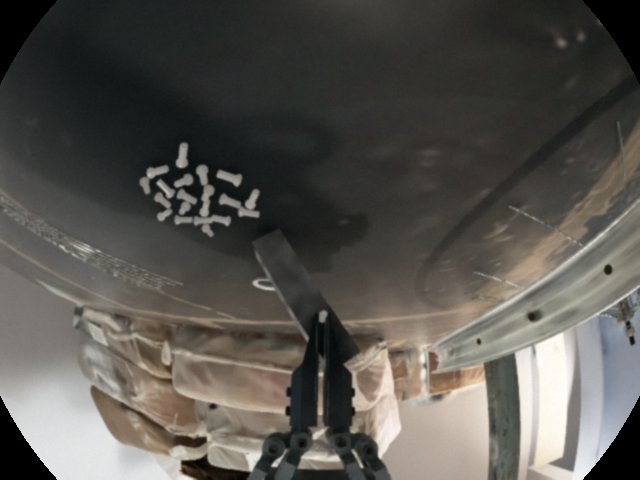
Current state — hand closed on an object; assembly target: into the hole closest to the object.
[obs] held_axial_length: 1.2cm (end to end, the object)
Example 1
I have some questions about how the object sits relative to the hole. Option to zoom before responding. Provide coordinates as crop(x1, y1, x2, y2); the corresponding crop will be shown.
crop(270, 270, 370, 370)
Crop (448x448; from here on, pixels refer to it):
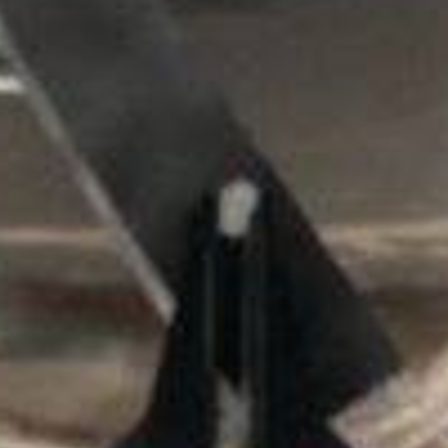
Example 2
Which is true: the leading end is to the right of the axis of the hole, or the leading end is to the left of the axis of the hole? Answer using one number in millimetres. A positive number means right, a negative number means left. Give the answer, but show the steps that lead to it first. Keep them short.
Leading end at (231, 213), hole at (208, 226)
Gap along the axis ≈ 3.8 mm
Pushed straight in, it lands at (228, 218)
Its miss has a component of 19.6 px right
Scale that way ≈ 7.89 px/mm
Offset = 19.6 / 7.89 = 2.5 mm
So: 2.5
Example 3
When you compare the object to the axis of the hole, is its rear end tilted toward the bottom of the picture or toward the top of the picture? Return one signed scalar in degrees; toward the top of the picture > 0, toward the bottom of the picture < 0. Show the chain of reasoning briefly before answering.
Leading end at (231, 213)
10 mm back along its center line: (239, 199)
If it were straight, that would be at (241, 198)
The difference has a component of 0.8 px toward the bottom of the picture
At about 8.45 px/mm, that's 0.8 / 8.45 = 0.1 mm
Its rear end leans asin(0.1 / 10) = 1° that way, so its leading end points toward the top of the picture
So: -1
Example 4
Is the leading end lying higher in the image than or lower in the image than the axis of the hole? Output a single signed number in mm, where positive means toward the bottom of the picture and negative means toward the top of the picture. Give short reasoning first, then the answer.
Leading end at (231, 213), hole at (208, 226)
Gap along the axis ≈ 3.8 mm
Pushed straight in, it lands at (228, 218)
Its miss has a component of 8.4 px toward the top of the picture
Scale that way ≈ 7.68 px/mm
Offset = 8.4 / 7.68 = 1.1 mm
So: -1.1
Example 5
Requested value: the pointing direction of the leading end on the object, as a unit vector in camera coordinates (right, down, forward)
[-0.09, 0.46, 0.88]
